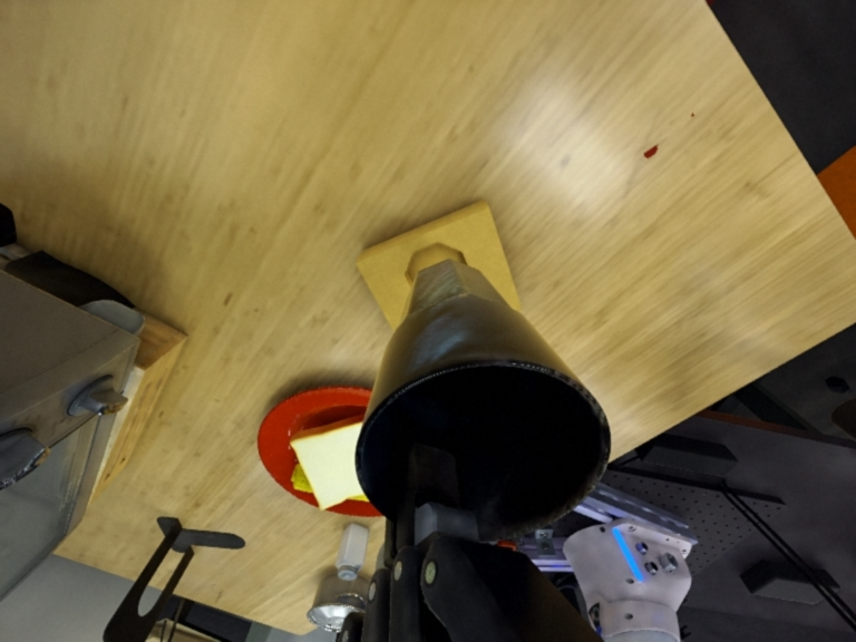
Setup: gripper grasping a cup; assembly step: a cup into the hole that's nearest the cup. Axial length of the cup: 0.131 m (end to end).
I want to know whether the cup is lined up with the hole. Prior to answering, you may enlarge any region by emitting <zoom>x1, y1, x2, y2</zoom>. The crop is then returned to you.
<zoom>260, 110, 700, 550</zoom>
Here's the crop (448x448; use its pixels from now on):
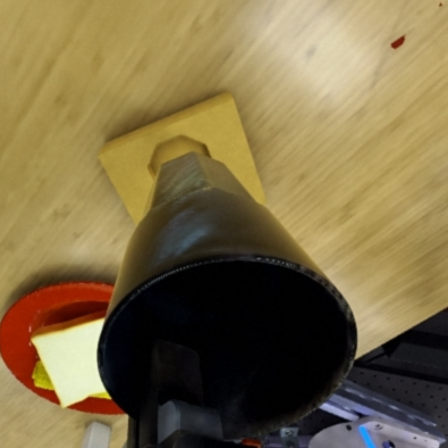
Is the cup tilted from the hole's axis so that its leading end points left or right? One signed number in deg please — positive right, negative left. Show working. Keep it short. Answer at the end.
Leading end at (191, 192)
50 mm back along its center line: (199, 230)
If it were straight, that would be at (193, 235)
The difference has a component of 6.0 px right
At about 1.96 px/mm, that's 6.0 / 1.96 = 3.1 mm
Its back end leans asin(3.1 / 50) = 4° that way, so its leading end points left
=> -4
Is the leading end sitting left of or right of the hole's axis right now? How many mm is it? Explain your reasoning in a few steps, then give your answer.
Leading end at (191, 192), hole at (180, 167)
Gap along the axis ≈ 83.6 mm
Pushed straight in, it lands at (190, 148)
Its miss has a component of 9.4 px right
Scale that way ≈ 1.16 px/mm
Offset = 9.4 / 1.16 = 8.1 mm
=> right, 8.1 mm
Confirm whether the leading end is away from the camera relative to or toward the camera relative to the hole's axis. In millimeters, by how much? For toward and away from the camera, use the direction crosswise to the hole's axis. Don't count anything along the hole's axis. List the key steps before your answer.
Leading end at (191, 192), hole at (180, 167)
Gap along the axis ≈ 83.6 mm
Pushed straight in, it lands at (190, 148)
Its miss has a component of 18.6 px toward the camera
Scale that way ≈ 1.1 px/mm
Offset = 18.6 / 1.1 = 16.9 mm
=> toward, 16.9 mm
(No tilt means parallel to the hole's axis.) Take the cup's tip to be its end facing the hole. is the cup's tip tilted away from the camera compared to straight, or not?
yes
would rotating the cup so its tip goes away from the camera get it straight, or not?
no
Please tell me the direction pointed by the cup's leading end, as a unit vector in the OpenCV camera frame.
[-0.02, -0.45, 0.89]
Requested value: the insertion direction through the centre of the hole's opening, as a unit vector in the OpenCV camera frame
[0.04, -0.50, 0.87]
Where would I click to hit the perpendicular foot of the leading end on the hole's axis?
(179, 215)
